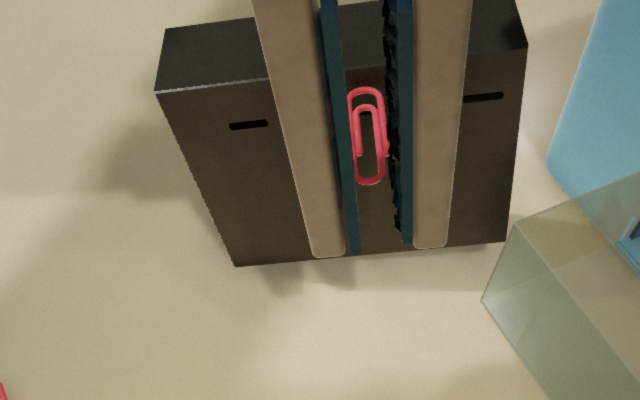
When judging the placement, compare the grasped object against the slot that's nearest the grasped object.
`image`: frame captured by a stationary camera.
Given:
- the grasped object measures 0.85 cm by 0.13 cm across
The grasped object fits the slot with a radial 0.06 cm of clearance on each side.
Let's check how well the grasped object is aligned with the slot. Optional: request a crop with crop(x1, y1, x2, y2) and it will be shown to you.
crop(280, 40, 460, 220)
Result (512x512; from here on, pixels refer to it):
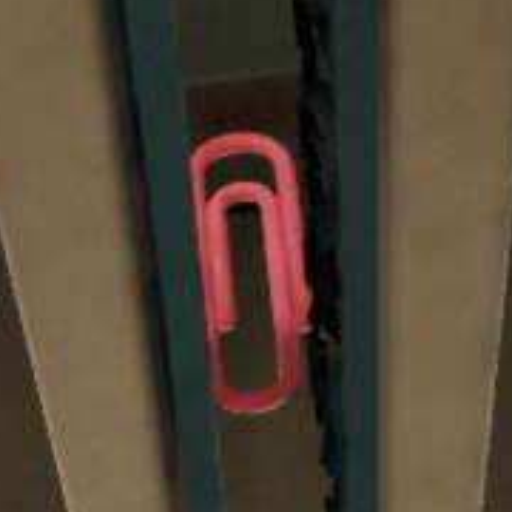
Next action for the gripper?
Swing the grasped object's tail end 4° away from the camera, pivoting on its leading end. Shift the grasped object 8.1 mm away from the camera. Then slide it straight in.
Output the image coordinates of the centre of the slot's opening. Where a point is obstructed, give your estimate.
(237, 203)
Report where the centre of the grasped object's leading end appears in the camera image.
(235, 136)
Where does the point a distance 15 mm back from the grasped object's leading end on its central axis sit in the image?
(249, 265)
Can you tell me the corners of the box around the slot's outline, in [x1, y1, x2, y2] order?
[179, 187, 296, 218]
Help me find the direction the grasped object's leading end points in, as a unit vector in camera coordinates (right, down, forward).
[-0.03, -0.74, 0.67]
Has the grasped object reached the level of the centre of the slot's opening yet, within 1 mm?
yes
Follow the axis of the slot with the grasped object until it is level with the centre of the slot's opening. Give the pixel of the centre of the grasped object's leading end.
(234, 130)
